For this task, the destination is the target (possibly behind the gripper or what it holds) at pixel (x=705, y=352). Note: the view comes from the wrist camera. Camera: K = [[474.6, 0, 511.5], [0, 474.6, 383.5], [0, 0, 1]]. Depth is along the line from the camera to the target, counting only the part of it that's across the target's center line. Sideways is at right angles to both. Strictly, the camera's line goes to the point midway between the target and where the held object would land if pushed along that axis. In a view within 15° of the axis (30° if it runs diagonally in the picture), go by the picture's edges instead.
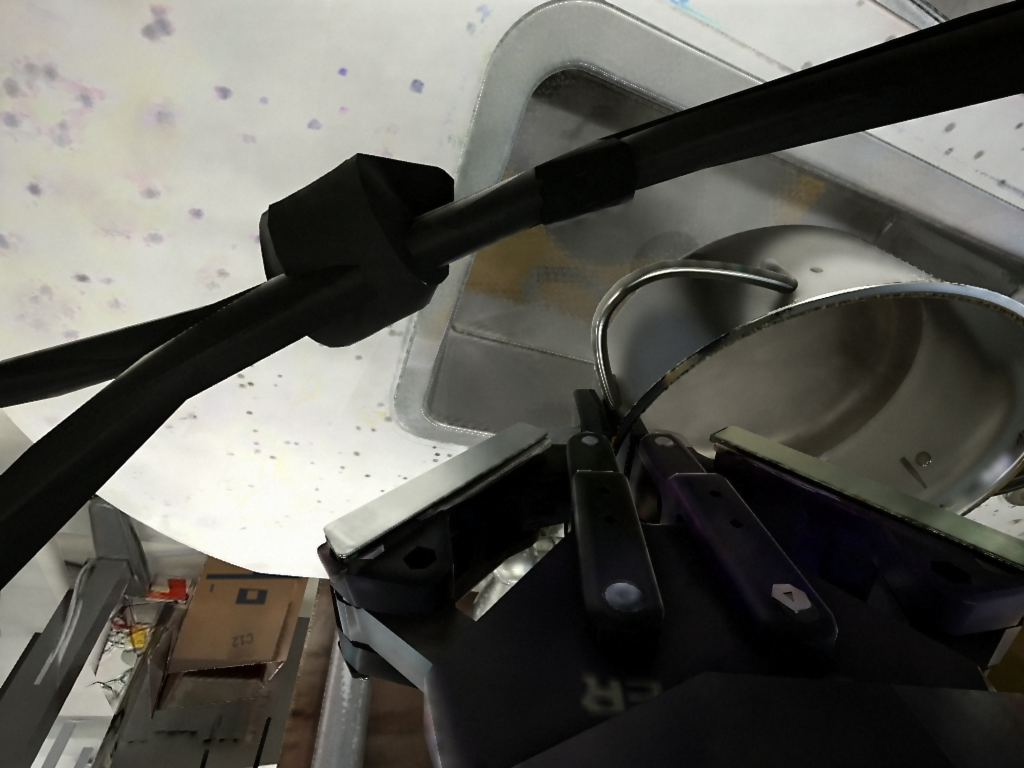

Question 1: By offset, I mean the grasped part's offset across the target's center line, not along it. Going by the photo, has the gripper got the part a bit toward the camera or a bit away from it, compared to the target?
A bit toward the camera, 7 mm.

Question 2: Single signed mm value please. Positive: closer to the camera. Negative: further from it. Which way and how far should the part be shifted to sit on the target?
-7

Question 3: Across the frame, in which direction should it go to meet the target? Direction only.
left

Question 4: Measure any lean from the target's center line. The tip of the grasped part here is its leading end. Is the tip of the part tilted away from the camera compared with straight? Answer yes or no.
yes

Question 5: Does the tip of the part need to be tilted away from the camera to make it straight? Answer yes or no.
no

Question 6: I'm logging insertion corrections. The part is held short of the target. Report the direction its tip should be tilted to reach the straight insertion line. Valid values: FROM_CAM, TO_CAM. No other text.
TO_CAM
